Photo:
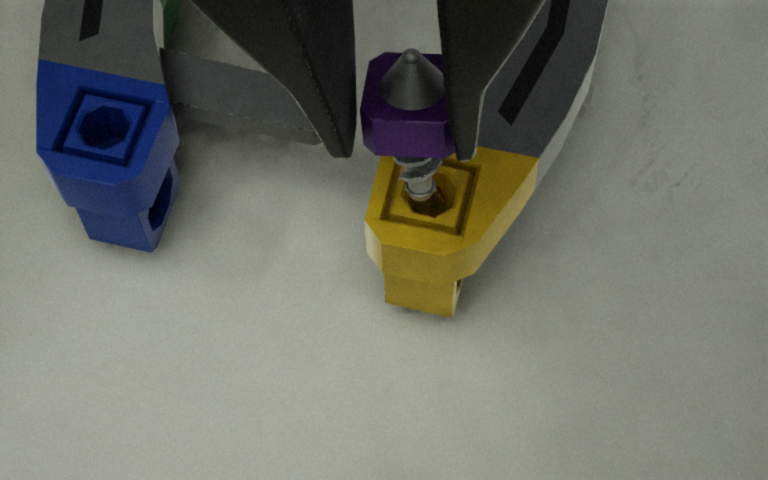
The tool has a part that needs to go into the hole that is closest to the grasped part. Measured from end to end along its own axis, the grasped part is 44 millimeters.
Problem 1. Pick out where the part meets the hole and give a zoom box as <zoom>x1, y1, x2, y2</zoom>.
<zoom>270, 100, 490, 320</zoom>
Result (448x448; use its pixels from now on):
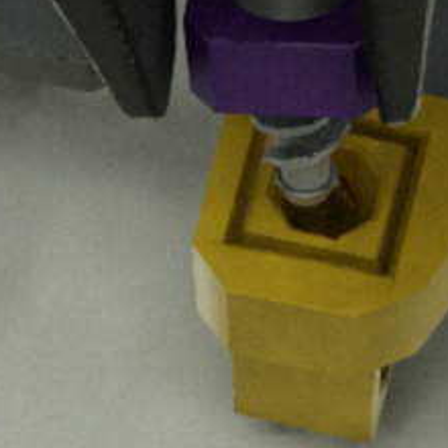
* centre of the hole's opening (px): [326, 187]
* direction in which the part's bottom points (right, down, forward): [0.07, 0.64, 0.77]
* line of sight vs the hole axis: 30.4 degrees
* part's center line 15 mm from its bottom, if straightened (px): [307, 121]
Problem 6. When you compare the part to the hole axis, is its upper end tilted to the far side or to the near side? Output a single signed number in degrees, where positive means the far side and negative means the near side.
11.4
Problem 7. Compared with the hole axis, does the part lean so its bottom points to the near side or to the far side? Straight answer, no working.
near side
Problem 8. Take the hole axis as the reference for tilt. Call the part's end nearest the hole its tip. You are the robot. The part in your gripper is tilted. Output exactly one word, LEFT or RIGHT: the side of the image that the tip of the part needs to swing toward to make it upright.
LEFT
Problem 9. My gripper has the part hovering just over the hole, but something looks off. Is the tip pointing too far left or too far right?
Too far right.
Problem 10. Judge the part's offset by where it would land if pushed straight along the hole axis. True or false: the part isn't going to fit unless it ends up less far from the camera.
False
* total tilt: 11.7 degrees
